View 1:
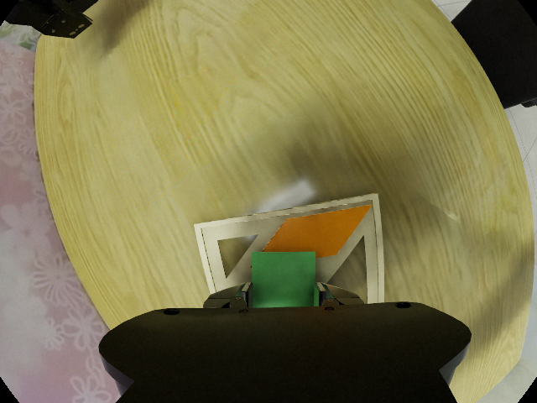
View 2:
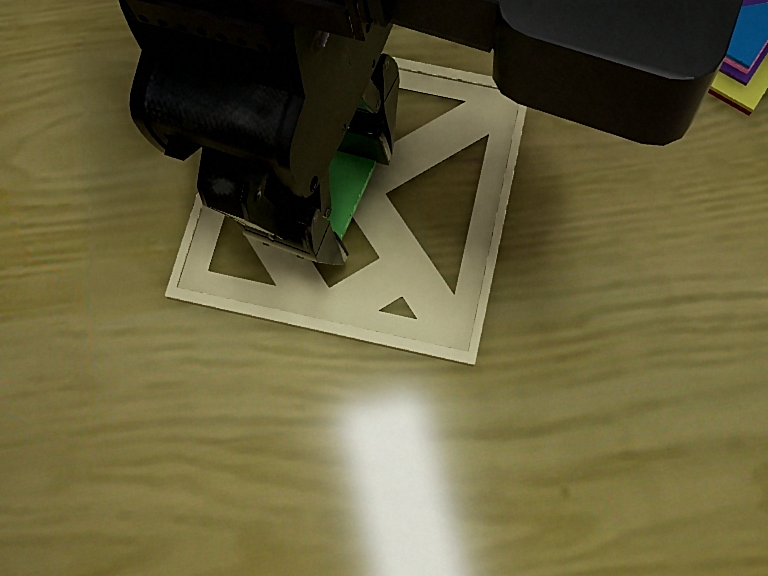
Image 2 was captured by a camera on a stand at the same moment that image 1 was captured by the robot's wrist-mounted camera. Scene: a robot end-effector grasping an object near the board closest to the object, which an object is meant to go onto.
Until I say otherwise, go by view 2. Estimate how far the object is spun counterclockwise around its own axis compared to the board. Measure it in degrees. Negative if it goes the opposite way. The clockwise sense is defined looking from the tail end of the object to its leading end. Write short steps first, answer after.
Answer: Across its leading end, its midline runs from x=291, y=235 to x=331, y=150
Matched to the board, that would run from x=298, y=237 to x=324, y=148
So it's rolled about 9° clockwise
Final answer: -9

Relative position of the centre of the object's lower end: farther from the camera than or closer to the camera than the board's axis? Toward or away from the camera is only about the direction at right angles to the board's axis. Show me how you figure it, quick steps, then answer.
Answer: View 2: leading end at x=311, y=192, board at x=355, y=187
View 1: leading end at x=283, y=282, board at x=299, y=296
Let g be the gap along the axis, d the offset away from view 2's camera, and s the offset to the right in view 2
s ≈ -18.6 mm
In view 2 it looks -0.5 mm out along the axis: 0.41 g + 0.91 d + 0.05 s = -0.5
In view 1 it looks -11.1 mm out along the axis: 0.47 g - 0.34 d + 0.81 s = -11.1
Solving: g = 6.6 mm, d = -2.5 mm
Final answer: Closer

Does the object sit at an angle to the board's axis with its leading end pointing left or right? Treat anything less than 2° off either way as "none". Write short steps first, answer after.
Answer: Leading end at x=311, y=192
10 mm back along its center line: x=305, y=180
If it were straight, that would be at x=309, y=182
The difference has a component of 3.9 px left
At about 2.43 px/mm, that's 3.9 / 2.43 = 1.6 mm
Its tail end leans asin(1.6 / 10) = 9° that way, so its leading end points right
Final answer: Right

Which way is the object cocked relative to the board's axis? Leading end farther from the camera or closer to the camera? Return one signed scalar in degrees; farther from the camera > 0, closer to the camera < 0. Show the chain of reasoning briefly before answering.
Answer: Leading end at x=311, y=192
10 mm back along its center line: x=305, y=180
If it were straight, that would be at x=309, y=182
The difference has a component of 2.5 px farther from the camera
At about 2.21 px/mm, that's 2.5 / 2.21 = 1.1 mm
Its tail end leans asin(1.1 / 10) = 6° that way, so its leading end points closer to the camera
Final answer: -6

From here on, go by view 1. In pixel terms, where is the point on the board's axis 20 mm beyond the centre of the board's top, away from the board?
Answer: x=301, y=310

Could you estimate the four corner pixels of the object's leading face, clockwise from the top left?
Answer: x=252, y=251, x=315, y=251, x=313, y=310, x=252, y=310

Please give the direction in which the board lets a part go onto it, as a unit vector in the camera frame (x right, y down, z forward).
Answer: [0.07, -0.06, 1.00]

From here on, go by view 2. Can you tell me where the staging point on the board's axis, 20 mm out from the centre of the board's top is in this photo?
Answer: x=353, y=167

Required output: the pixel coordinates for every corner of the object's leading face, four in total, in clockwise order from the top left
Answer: x=288, y=138, x=376, y=162, x=337, y=250, x=246, y=222

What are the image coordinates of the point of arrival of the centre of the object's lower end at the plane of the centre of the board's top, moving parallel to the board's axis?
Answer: x=313, y=198

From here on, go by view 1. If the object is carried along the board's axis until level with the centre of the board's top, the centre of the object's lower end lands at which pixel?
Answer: x=283, y=278

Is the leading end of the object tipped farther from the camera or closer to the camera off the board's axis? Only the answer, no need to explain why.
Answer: Farther
